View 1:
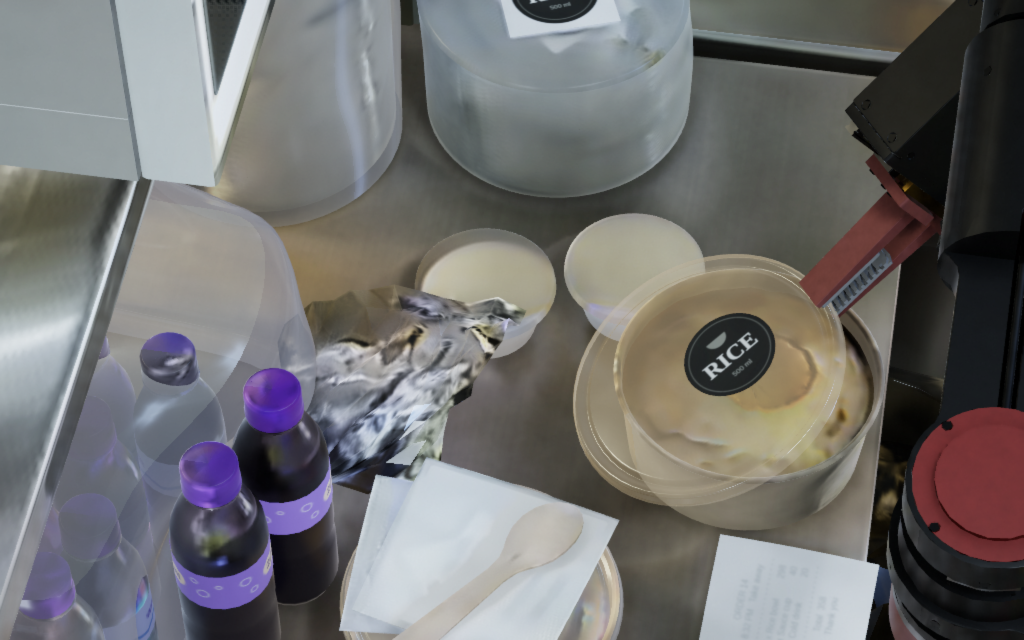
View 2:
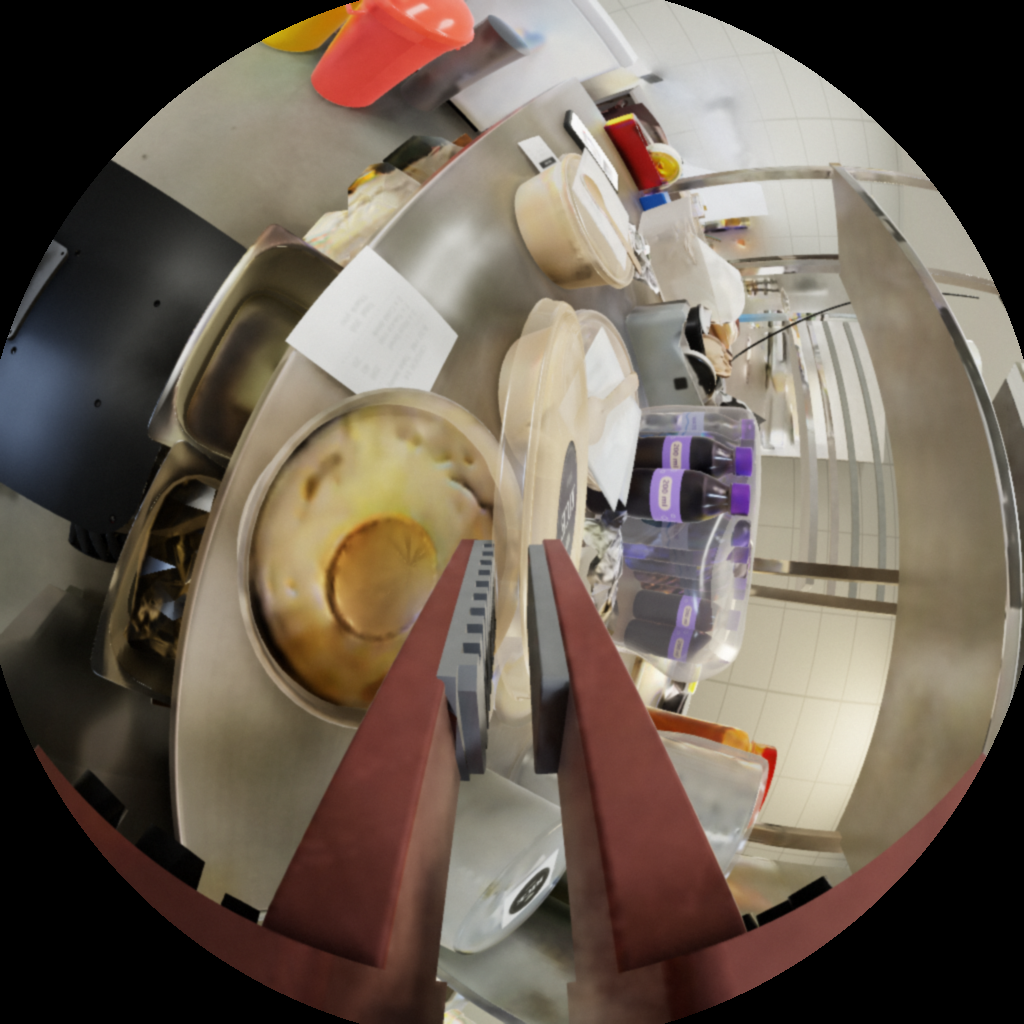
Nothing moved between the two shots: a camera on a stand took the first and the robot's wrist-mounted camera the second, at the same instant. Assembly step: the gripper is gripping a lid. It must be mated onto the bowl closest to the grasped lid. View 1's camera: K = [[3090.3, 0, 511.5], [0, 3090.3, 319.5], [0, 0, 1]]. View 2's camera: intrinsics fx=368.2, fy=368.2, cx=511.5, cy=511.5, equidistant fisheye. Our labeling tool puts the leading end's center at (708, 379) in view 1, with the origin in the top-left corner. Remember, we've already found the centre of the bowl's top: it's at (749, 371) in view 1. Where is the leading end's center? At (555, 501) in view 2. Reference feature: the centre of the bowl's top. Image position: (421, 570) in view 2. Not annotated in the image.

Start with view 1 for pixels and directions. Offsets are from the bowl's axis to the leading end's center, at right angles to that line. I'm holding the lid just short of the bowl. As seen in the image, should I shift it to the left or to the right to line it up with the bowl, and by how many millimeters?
To the right, 21.2 mm
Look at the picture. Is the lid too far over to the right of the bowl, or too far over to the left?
left
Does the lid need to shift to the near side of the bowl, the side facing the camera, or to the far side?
far
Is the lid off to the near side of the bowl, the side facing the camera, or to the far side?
near
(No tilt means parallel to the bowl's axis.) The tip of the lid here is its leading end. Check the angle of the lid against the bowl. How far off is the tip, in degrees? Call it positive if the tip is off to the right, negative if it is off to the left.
+22°
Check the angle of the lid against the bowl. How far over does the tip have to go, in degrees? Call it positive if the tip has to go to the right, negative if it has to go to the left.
-22°
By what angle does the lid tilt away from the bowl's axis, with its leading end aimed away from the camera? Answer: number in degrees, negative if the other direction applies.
6
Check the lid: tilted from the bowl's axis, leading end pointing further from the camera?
yes
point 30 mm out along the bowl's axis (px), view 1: (751, 336)
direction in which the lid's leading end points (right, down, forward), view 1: [0.39, 0.52, 0.76]
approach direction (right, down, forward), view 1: [0.01, 0.62, 0.78]
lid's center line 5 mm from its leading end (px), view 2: (568, 502)
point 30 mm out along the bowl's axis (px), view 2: (474, 586)
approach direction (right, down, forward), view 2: [-0.78, -0.07, 0.62]
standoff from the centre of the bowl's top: 40.9 mm
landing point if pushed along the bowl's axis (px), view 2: (479, 496)
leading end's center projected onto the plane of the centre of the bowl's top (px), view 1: (704, 426)
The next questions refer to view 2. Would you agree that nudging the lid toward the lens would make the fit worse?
No
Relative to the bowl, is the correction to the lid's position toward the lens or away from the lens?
Toward the lens
